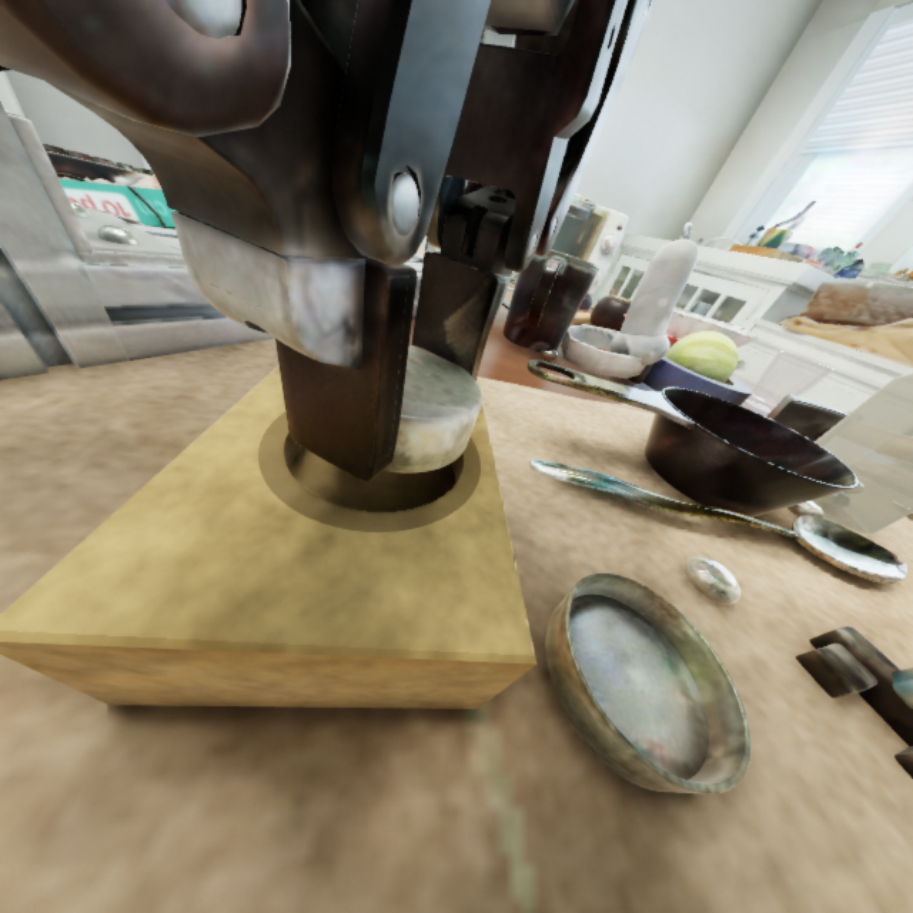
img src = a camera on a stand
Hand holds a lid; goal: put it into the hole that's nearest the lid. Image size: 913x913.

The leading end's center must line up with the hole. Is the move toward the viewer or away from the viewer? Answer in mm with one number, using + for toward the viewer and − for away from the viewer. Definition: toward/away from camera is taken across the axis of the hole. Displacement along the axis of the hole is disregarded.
6
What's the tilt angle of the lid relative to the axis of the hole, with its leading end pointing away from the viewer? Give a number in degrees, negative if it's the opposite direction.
0
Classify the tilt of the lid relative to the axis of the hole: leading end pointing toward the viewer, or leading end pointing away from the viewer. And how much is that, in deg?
0°
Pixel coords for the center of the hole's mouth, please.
[381, 443]
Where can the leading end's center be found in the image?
[397, 424]
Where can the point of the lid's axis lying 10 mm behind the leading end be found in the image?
[402, 392]
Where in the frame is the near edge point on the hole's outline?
[371, 511]
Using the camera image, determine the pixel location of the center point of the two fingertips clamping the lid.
[397, 421]
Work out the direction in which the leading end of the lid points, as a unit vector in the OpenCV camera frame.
[-0.26, 0.76, 0.60]
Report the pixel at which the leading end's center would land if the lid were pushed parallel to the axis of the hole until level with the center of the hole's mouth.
[396, 433]
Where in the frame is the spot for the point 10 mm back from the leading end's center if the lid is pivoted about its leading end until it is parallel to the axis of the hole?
[402, 392]
